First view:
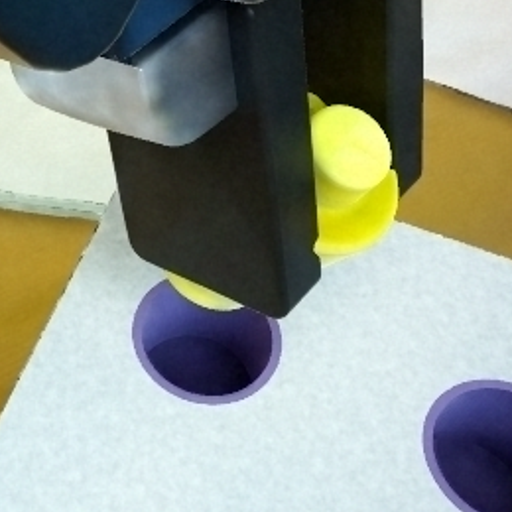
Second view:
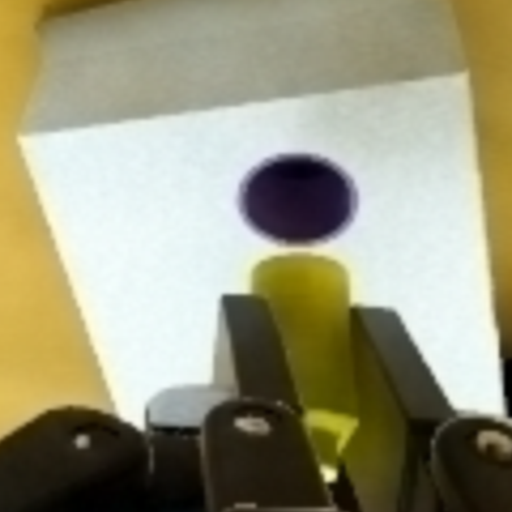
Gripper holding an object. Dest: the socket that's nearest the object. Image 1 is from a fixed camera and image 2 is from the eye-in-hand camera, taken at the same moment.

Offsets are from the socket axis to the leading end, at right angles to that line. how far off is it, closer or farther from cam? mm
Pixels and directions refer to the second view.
closer, 1.7 mm

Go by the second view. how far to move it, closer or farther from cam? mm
farther, 1.7 mm

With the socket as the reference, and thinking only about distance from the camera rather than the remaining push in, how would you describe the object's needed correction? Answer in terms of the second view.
Further from the camera

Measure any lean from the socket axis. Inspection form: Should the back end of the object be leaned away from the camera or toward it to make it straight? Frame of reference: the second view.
The back end should be leaned 21° toward the camera.
